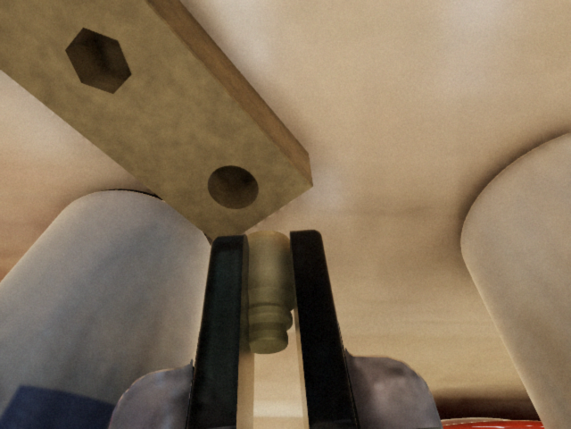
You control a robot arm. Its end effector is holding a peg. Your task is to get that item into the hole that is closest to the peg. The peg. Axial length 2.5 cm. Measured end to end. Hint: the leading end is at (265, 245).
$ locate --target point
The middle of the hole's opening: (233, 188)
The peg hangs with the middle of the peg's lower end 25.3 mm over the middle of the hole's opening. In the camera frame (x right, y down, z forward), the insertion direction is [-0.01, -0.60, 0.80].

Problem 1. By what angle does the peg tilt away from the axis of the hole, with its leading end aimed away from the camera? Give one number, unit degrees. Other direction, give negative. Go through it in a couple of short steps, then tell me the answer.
Leading end at (265, 245)
20 mm back along its center line: (268, 324)
If it were straight, that would be at (262, 313)
The difference has a component of 11.3 px further from the camera
At about 3.06 px/mm, that's 11.3 / 3.06 = 3.7 mm
Its tail end leans asin(3.7 / 20) = 11° that way, so its leading end points nearer to the camera
Answer: -11
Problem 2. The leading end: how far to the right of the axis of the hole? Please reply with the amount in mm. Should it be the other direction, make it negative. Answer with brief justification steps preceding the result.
Leading end at (265, 245), hole at (233, 188)
Gap along the axis ≈ 25.3 mm
Pushed straight in, it lands at (268, 189)
Its miss has a component of 35.4 px to the right
Scale that way ≈ 3.31 px/mm
Offset = 35.4 / 3.31 = 10.7 mm
Answer: 10.7
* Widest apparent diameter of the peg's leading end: 55 px
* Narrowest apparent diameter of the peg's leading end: 33 px
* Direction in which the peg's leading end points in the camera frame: [-0.06, -0.75, 0.66]
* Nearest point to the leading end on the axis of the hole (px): (221, 244)
